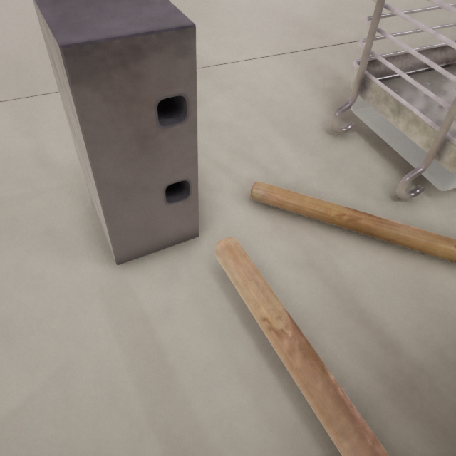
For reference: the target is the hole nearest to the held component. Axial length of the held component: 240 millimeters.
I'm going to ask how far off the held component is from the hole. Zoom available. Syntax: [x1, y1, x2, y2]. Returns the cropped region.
[120, 110, 320, 310]
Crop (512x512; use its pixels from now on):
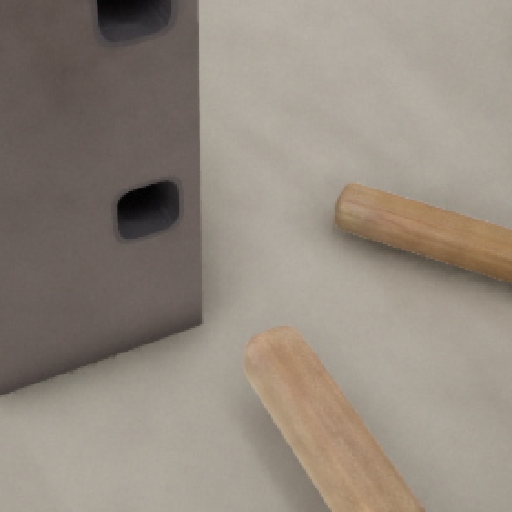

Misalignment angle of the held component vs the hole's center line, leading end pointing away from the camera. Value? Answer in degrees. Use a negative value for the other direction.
-0.9

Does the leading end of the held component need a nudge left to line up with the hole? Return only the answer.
Yes

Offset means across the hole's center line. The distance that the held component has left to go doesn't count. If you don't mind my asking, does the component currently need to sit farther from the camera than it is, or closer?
farther

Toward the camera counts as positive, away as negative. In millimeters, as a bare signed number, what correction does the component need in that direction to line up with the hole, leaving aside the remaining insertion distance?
-3.2

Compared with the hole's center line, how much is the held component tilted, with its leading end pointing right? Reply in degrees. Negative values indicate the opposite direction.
-0.5
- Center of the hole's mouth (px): (148,210)
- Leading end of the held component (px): (265,343)
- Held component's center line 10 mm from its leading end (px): (306,404)
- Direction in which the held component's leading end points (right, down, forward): [-0.47, -0.67, 0.57]
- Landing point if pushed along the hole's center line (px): (160,183)
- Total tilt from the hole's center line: 1.1°
